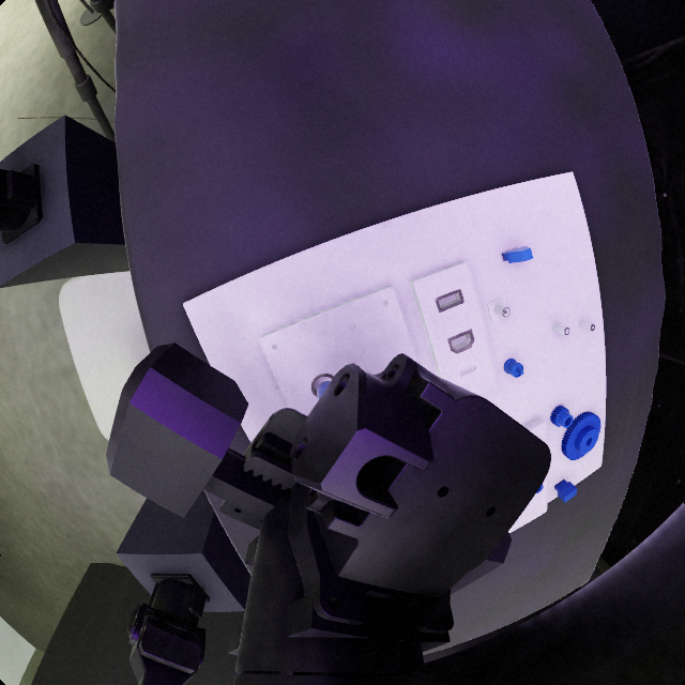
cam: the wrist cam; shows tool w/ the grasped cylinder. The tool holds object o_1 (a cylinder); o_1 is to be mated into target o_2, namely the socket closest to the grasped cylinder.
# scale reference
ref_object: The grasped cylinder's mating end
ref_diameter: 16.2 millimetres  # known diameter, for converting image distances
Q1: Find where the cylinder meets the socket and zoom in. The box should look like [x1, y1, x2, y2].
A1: [270, 340, 380, 450]
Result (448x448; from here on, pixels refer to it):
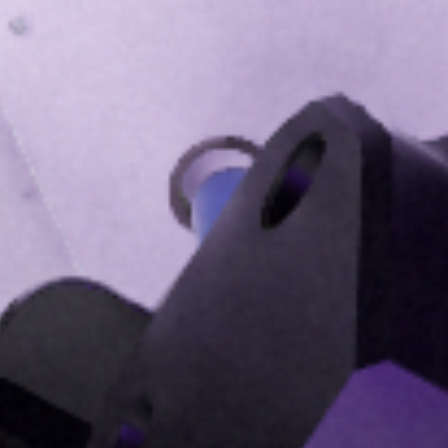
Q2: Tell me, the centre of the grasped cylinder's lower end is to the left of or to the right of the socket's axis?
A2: right
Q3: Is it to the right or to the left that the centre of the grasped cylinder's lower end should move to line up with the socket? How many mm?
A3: 1.5 mm left
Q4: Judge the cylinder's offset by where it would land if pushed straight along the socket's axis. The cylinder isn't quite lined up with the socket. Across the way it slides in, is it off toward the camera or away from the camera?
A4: toward
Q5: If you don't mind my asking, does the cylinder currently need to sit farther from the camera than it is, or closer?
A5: farther
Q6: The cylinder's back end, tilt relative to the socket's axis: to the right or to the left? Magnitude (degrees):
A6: Unclear from this view: somewhere between 15° left and 18° right. I'd look again from closer, or from another side.
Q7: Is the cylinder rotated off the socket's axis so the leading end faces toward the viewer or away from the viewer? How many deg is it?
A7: Can't tell exactly from this view: probably between 11° toward and 23° away. I'd look again from closer, or from another side.
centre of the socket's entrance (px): (224, 190)
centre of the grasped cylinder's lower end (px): (235, 209)
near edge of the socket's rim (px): (217, 148)
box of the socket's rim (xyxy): [179, 149, 268, 231]
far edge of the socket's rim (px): (231, 231)
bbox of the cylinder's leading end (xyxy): [190, 165, 279, 251]
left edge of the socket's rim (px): (180, 197)
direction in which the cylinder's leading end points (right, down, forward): [-0.15, -0.19, 0.97]
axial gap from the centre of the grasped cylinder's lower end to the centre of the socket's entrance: 19.7 mm
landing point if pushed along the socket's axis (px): (229, 170)
